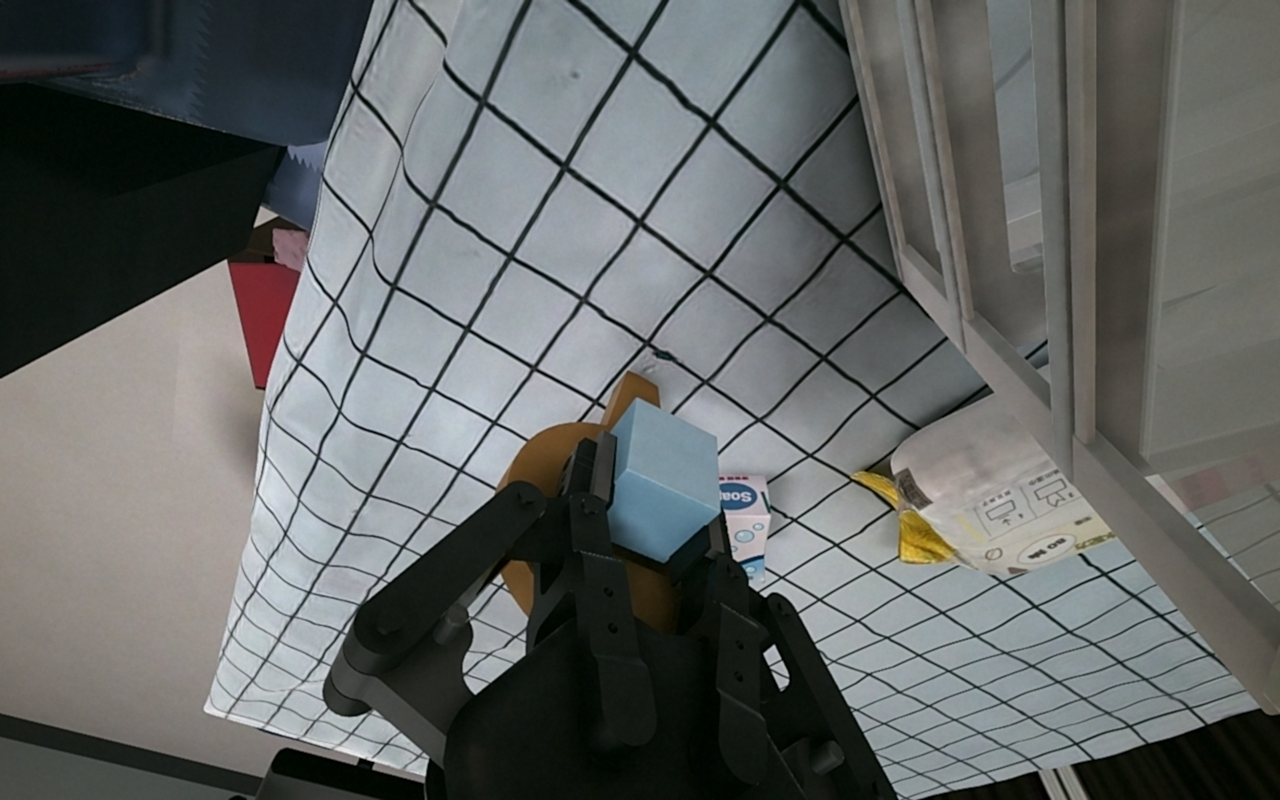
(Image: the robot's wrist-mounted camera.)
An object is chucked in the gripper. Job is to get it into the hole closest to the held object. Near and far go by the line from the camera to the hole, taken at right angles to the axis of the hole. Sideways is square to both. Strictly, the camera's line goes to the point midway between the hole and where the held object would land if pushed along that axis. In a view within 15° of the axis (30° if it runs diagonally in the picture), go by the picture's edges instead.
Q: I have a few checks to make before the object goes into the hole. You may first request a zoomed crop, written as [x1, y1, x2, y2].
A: [510, 440, 720, 650]
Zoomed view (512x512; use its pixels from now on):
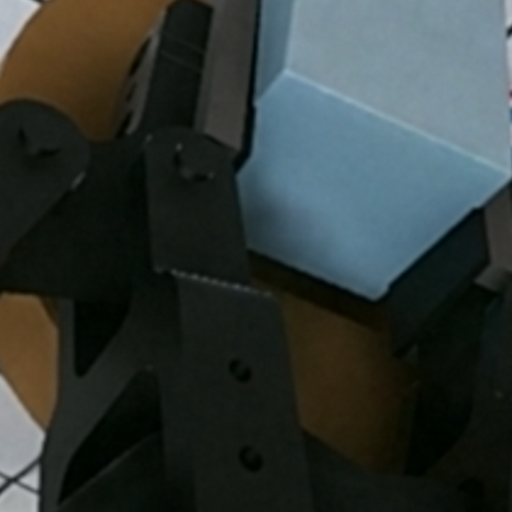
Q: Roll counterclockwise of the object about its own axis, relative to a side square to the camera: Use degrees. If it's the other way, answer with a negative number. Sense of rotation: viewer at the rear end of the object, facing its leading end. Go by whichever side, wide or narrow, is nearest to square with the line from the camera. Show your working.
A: Across its leading end, its midline runs from (184, 118) to (381, 204)
Square to the camera, that would run from (202, 85) to (368, 241)
So it's rolled about 27° counterclockwise
Answer: 27
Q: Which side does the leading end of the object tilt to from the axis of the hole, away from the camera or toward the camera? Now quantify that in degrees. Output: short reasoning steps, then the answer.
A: If it were straight, the object would be seen about 49° from end-on
It's seen about 45° from end-on
Its rear end leans 49 - 45 = 4° toward the camera, so its leading end points away from the camera
Answer: away, 4°
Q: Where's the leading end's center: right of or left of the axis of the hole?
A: left
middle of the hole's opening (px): (294, 193)
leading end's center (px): (284, 162)
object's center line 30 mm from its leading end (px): (387, 49)
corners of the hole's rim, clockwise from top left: (208, 63), (392, 152), (390, 337), (175, 244)
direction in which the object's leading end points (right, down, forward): [-0.50, 0.65, 0.58]
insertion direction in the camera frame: [-0.53, 0.67, 0.52]
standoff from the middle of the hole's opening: 3.3 mm
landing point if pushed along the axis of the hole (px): (273, 174)
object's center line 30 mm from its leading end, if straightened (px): (392, 43)
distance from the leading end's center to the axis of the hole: 4.3 mm
